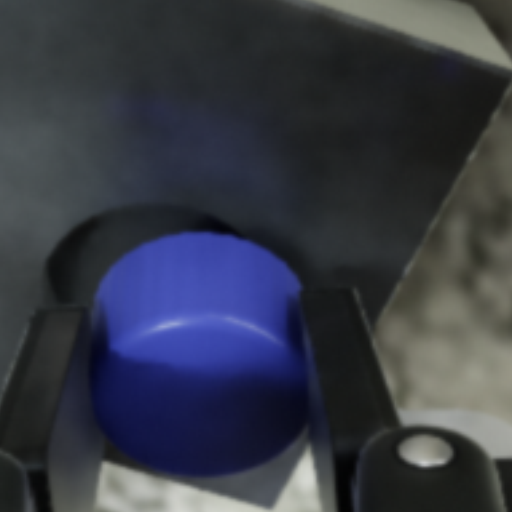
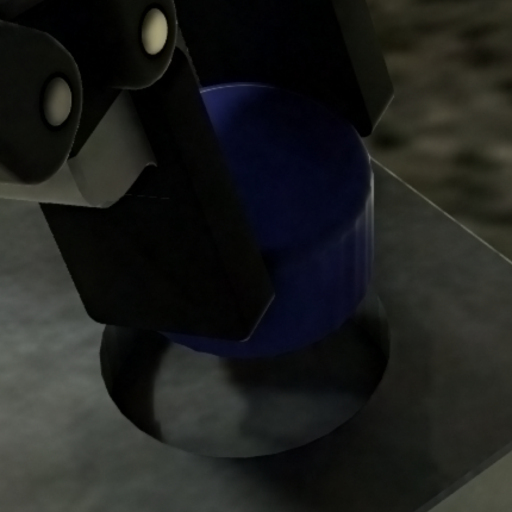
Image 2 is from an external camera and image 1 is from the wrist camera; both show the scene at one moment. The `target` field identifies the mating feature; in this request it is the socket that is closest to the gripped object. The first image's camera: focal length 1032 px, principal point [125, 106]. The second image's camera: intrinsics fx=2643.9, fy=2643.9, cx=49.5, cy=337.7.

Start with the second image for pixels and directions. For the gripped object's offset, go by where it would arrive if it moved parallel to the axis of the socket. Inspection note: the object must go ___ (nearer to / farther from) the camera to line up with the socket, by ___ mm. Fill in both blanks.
Nearer to, 7.1 mm

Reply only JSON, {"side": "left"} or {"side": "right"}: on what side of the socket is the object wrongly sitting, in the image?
{"side": "right"}

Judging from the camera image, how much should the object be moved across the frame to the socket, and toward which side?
1.5 mm toward the left

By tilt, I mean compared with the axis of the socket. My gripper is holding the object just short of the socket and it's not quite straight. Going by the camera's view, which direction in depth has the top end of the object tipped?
Toward the camera

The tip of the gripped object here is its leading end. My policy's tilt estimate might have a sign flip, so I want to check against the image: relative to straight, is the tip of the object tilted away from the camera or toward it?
The tip is tilted away from the camera.

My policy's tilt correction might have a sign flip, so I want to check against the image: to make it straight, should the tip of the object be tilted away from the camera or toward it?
The tip should be tilted toward the camera.

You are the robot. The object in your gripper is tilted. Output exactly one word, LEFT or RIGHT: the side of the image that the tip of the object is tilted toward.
LEFT

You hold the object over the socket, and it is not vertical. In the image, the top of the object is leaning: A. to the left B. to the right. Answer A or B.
B
